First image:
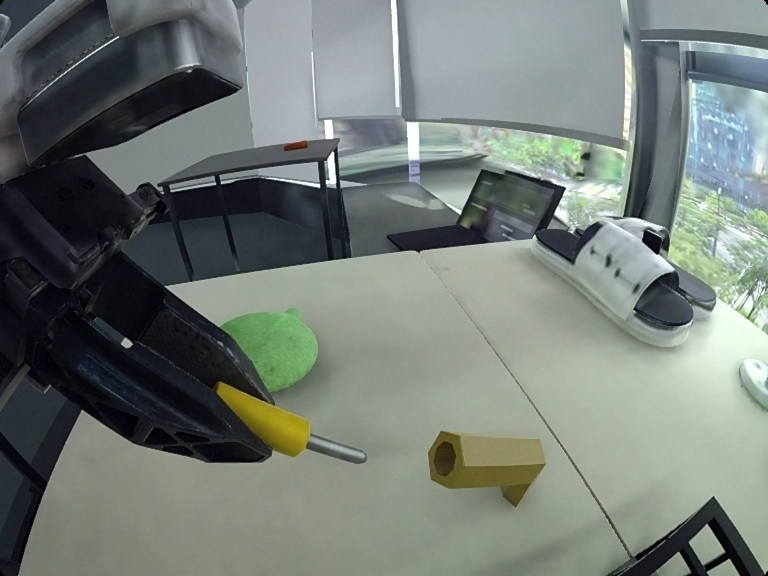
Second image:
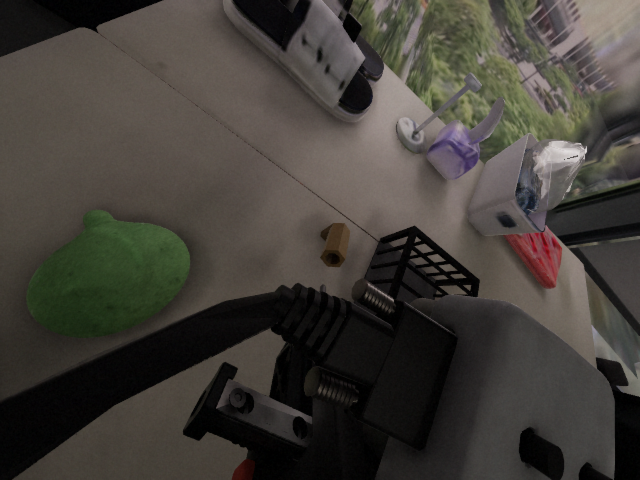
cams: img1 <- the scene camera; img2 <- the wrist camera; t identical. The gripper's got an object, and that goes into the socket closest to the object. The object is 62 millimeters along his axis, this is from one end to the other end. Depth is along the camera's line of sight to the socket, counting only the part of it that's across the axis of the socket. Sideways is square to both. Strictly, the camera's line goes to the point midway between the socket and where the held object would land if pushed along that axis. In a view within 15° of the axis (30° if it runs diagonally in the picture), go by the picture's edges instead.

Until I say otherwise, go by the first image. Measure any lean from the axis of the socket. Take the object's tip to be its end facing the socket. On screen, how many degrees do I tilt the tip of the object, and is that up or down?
8°, up

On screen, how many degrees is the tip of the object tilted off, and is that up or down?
8°, down

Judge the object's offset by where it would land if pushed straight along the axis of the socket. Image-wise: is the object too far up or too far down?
Too far down

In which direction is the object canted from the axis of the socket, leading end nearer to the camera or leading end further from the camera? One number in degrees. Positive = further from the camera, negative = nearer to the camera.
11

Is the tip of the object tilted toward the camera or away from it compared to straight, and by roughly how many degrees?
Away from the camera, 11°

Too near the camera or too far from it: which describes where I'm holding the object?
Too far from it.

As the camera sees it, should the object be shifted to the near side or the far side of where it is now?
the near side
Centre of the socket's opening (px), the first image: [444, 458]
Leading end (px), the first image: [364, 458]
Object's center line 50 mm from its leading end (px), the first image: [243, 415]
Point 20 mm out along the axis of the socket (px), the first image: [403, 456]
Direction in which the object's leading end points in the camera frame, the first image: [0.76, 0.49, 0.42]
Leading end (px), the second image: [323, 285]
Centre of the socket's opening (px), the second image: [332, 258]
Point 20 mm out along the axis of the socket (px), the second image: [329, 272]
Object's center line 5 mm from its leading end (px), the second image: [322, 289]
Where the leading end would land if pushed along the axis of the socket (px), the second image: [329, 261]
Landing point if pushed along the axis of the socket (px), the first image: [438, 464]

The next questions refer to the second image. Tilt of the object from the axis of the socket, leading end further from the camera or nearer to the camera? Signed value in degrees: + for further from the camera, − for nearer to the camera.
13

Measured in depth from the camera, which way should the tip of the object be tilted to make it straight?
Toward the camera
